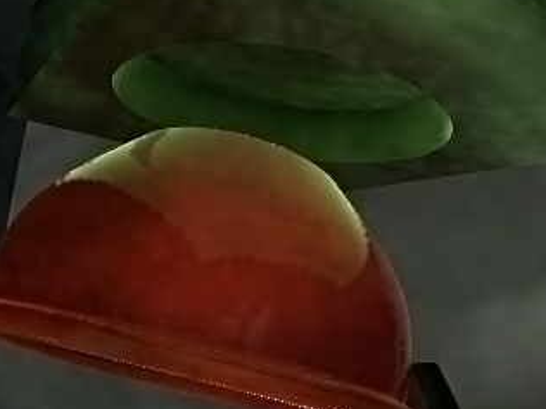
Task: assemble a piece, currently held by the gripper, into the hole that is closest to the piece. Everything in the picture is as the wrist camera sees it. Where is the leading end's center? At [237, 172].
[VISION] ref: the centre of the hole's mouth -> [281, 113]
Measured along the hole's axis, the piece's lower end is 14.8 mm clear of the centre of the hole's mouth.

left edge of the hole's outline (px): [114, 91]
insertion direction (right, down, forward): [0.15, -0.99, 0.00]
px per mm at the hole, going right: 4.2
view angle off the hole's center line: 72 degrees
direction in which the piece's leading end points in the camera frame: [0.23, -0.96, 0.13]
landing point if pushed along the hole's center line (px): [246, 114]
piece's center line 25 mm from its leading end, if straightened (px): [221, 275]
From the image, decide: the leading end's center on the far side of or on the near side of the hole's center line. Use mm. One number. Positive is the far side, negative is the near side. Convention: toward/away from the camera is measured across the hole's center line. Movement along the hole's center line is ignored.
4.6
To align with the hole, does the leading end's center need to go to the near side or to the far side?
near side
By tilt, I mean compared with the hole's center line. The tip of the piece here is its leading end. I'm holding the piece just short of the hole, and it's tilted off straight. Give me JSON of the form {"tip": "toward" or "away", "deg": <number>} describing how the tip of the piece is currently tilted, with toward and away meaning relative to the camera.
{"tip": "away", "deg": 7}
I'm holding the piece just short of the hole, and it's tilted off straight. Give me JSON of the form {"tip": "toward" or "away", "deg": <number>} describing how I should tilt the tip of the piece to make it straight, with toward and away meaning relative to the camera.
{"tip": "toward", "deg": 7}
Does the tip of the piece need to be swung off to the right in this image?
No.
